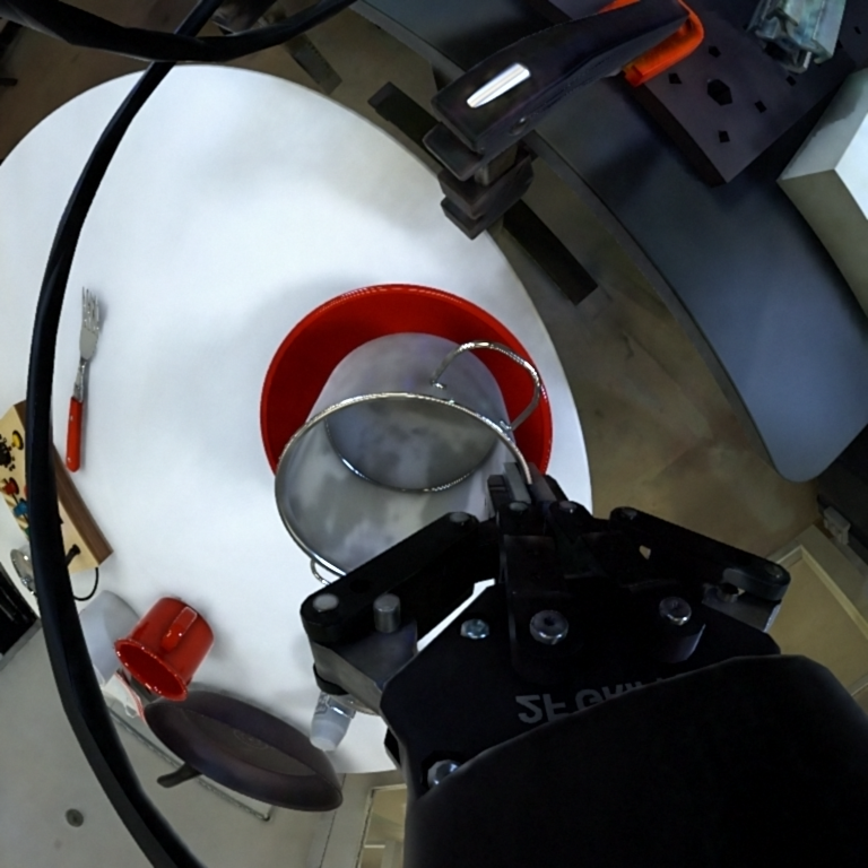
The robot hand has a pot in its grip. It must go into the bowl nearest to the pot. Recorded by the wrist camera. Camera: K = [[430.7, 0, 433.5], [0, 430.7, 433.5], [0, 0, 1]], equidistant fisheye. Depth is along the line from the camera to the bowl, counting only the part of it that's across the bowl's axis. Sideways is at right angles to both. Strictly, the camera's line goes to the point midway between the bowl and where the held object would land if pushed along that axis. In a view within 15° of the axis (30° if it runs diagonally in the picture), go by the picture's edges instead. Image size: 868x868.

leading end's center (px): [412, 419]
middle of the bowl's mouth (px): [397, 441]
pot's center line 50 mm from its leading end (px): [405, 482]
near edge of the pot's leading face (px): [451, 340]
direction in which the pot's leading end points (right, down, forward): [0.01, -0.52, 0.86]
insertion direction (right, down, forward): [0.10, -0.36, 0.93]
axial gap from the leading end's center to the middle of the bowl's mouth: 10.1 mm
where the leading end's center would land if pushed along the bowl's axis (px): [415, 413]
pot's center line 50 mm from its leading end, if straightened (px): [392, 463]
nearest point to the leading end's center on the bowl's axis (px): [393, 448]

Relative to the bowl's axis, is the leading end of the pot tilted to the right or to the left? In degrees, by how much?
left, 9°

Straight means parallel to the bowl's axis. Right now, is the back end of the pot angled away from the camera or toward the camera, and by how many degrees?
Away from the camera, 6 degrees

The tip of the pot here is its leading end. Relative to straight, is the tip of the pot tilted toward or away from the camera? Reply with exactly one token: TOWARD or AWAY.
TOWARD

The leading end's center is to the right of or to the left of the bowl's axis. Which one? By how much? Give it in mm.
right, 2.1 mm

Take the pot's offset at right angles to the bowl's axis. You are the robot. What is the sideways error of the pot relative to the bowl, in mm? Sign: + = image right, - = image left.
+2.1 mm

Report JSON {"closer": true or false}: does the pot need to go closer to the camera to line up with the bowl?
{"closer": false}

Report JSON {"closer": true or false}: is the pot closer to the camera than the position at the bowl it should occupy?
{"closer": true}
